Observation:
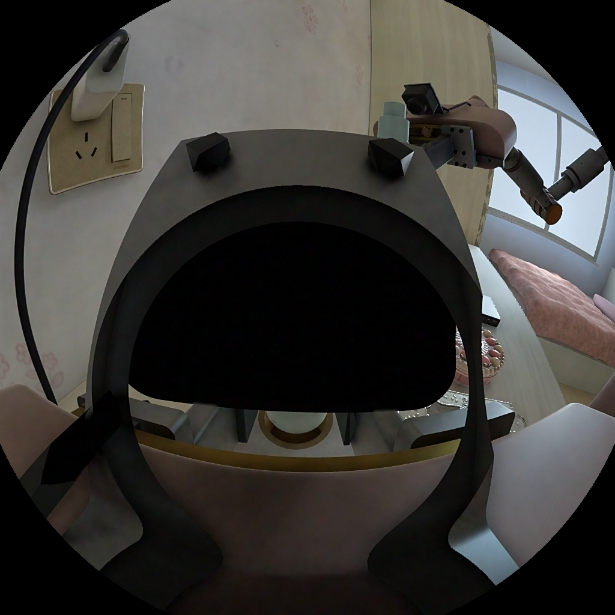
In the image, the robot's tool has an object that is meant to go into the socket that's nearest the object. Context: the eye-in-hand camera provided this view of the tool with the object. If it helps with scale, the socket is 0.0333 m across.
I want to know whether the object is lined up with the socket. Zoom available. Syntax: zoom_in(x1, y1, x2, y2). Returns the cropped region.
zoom_in(230, 360, 340, 470)
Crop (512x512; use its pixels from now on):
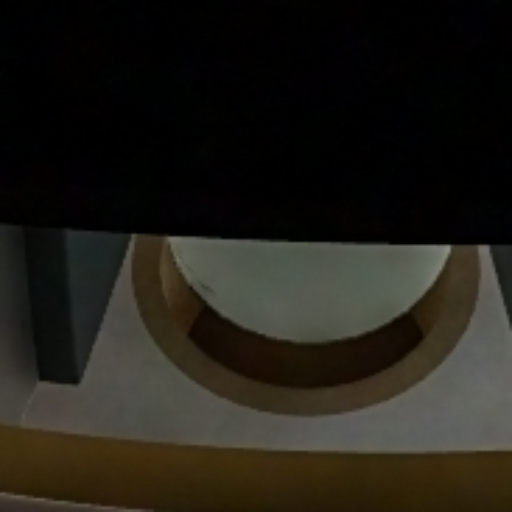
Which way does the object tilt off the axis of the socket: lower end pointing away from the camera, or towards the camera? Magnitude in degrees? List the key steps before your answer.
If it were straight, the object would be seen about 33° from end-on
It's seen about 22° from end-on
Its rear end leans 33 - 22 = 11° towards the camera, so its lower end points away from the camera
=> Away, 11 degrees
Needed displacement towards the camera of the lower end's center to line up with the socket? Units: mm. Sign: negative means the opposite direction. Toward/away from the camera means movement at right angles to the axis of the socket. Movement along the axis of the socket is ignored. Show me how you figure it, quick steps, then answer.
Lower end at (310, 211), socket at (305, 260)
Gap along the axis ≈ 5.8 mm
Pushed straight in, it lands at (309, 238)
Its miss has a component of 22.6 px away from the camera
Scale that way ≈ 7.14 px/mm
Offset = 22.6 / 7.14 = 3.2 mm
=> +3.2
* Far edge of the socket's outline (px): (306, 148)
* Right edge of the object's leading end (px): (454, 211)
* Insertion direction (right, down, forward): [-0.04, 0.84, 0.54]
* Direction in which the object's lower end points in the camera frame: [-0.05, 0.73, 0.69]
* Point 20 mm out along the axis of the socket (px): (306, 162)
